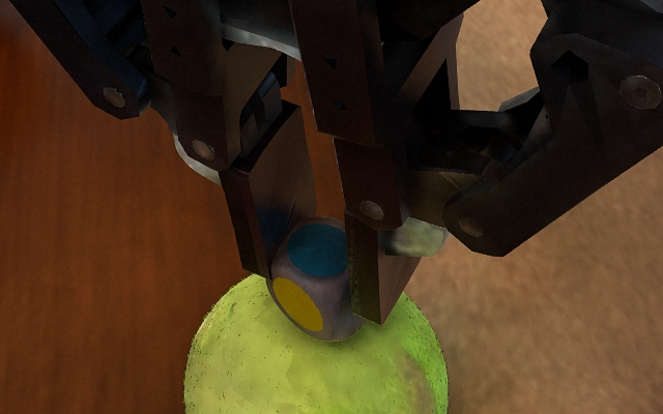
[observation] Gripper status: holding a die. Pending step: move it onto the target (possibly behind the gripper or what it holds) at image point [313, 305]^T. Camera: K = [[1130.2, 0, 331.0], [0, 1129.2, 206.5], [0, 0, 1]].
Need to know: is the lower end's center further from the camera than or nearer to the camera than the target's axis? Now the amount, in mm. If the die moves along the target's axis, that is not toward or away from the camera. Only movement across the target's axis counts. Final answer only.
nearer, 1.3 mm

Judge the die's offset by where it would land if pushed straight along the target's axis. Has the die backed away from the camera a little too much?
No

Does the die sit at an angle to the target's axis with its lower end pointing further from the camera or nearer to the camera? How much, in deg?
further, 1°

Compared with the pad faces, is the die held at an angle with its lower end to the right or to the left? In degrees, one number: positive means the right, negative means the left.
1

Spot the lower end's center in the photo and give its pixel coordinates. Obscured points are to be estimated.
(329, 305)

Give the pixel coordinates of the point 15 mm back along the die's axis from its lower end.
(327, 262)

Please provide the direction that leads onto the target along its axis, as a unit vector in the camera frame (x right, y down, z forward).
[0.02, 0.69, 0.72]

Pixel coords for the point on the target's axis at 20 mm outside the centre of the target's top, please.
(310, 245)

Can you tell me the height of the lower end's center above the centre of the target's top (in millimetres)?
1.1 mm

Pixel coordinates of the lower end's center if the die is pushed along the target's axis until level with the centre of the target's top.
(329, 308)
